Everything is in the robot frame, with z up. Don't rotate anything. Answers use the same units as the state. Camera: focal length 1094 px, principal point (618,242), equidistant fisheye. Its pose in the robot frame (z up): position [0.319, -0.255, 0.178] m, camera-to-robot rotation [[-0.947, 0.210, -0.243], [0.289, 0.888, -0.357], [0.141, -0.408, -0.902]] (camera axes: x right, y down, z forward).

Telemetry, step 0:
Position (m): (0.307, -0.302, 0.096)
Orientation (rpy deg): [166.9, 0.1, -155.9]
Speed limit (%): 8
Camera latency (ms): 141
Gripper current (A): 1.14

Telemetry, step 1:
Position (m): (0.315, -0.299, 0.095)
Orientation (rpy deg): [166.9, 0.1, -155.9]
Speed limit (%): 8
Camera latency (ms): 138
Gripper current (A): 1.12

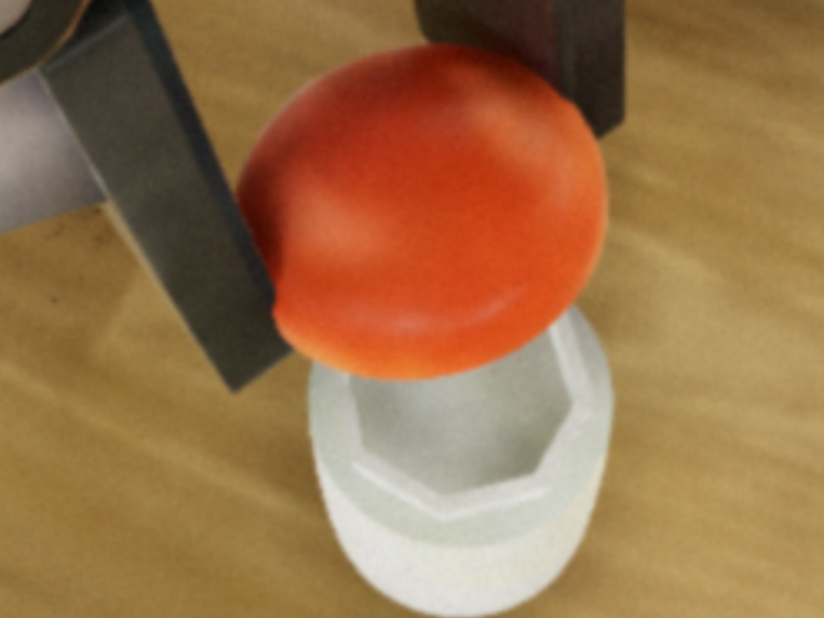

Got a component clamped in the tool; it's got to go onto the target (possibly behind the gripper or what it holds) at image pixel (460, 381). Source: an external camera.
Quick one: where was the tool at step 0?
(0.307, -0.302, 0.096)

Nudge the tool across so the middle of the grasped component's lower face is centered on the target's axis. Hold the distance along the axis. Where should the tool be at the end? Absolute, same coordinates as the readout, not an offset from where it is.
(0.314, -0.290, 0.095)

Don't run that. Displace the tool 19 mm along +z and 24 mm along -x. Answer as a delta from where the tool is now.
(-0.024, 0.000, 0.019)
